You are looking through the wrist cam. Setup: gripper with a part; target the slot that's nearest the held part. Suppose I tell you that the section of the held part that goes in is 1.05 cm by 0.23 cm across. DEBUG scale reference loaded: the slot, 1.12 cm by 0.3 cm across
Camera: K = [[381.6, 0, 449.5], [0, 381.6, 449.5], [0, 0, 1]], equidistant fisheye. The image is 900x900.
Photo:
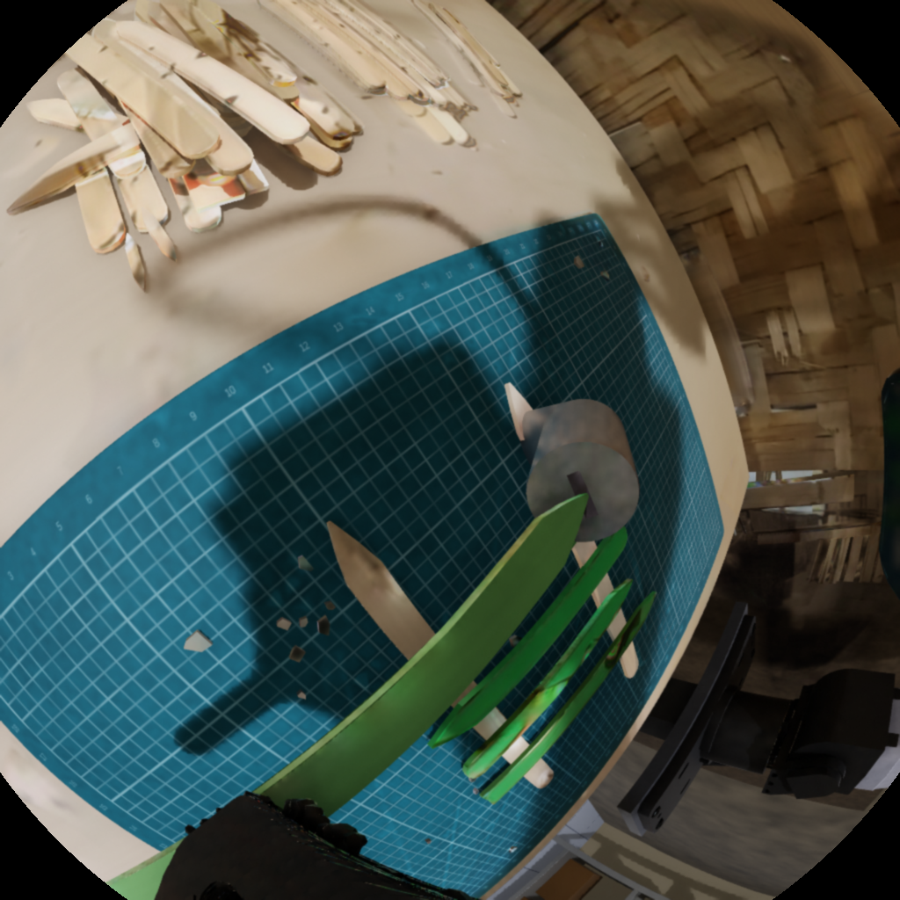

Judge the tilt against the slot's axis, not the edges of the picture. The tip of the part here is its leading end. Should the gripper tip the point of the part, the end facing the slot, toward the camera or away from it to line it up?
Away from it
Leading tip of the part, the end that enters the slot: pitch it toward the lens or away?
Away
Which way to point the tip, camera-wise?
Away from the camera.
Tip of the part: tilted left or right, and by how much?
Right by 25°
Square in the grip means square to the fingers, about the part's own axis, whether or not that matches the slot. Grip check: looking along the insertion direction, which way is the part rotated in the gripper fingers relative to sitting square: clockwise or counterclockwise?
Counterclockwise
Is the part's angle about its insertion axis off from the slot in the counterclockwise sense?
Yes.
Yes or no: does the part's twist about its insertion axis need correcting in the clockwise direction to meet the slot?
Yes
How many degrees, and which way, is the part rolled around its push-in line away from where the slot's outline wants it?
3° counterclockwise.
